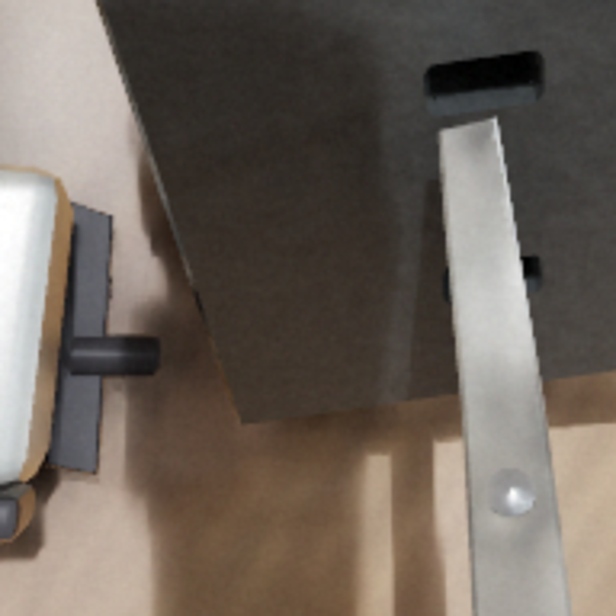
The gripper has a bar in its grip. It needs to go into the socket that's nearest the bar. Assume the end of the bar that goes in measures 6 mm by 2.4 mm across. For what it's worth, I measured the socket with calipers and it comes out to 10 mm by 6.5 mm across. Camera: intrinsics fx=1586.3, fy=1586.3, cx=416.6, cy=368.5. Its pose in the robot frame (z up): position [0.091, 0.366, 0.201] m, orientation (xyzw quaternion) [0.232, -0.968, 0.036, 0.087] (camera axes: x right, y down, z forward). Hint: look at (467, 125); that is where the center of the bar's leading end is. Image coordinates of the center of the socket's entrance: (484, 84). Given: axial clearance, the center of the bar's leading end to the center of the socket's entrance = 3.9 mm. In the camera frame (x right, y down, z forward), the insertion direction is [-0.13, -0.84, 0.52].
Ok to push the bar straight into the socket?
No. Tilt the bar's tail end 4° right and 8° closer to the camera, pivoting on its leading end. Move the bar 2 mm right. Then slide it straight in.
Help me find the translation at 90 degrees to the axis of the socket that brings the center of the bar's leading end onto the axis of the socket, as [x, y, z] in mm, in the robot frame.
[-1.4, -1.2, 0.6]
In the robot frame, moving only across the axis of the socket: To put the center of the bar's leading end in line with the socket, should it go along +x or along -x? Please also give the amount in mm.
1 mm -x
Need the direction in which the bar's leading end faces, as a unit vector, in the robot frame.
[0.42, -0.83, -0.38]
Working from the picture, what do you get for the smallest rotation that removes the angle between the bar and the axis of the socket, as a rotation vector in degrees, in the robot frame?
[8, 3, 2]
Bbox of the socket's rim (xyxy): [422, 48, 543, 118]
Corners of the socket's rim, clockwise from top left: (422, 66), (543, 48), (543, 101), (427, 118)
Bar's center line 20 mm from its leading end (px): (489, 346)
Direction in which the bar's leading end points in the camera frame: [-0.07, -0.91, 0.40]
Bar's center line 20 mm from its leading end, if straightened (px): (506, 327)
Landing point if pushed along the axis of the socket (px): (461, 90)
